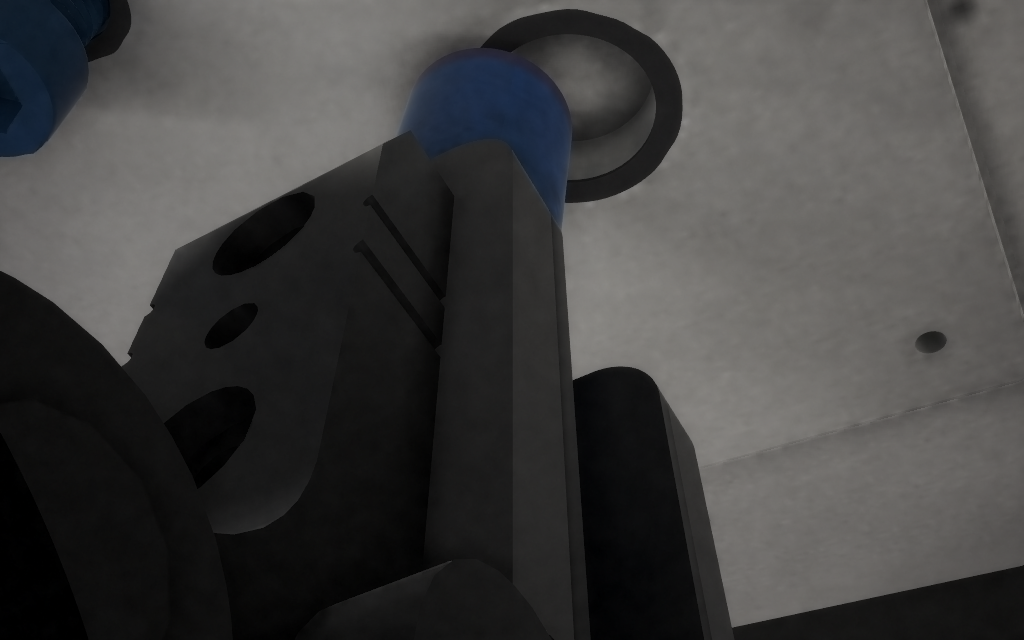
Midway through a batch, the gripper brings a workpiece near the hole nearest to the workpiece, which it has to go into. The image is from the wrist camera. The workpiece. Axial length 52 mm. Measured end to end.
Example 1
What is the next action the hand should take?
Move the workpiece 7.4 mm to the right. Then guide it straight in.
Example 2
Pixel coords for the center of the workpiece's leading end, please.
(490, 122)
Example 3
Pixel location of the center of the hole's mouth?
(568, 111)
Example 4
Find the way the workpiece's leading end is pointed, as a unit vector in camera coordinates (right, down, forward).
[0.10, -0.66, 0.74]
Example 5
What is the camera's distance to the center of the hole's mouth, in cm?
10.7 cm
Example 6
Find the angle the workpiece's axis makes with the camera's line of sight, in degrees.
32.2°
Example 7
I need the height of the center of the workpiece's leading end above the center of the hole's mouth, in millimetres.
4.8 mm
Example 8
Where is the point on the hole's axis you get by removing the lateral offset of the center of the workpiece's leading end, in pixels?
(566, 136)
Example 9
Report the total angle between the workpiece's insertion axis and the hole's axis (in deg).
1.3°
